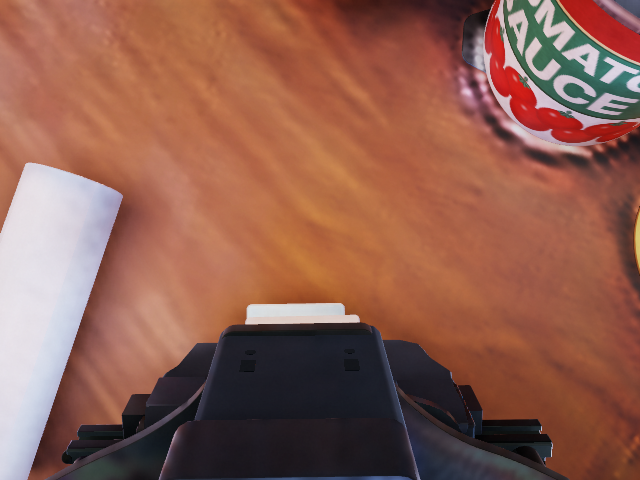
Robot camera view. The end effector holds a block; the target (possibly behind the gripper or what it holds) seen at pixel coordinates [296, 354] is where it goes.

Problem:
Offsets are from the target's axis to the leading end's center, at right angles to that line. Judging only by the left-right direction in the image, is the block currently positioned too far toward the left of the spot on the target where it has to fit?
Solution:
No
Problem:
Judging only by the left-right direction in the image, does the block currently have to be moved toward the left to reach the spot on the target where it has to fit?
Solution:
Yes
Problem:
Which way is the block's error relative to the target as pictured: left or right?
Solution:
Right
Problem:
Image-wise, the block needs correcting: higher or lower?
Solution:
Higher
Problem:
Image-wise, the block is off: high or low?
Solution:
Low
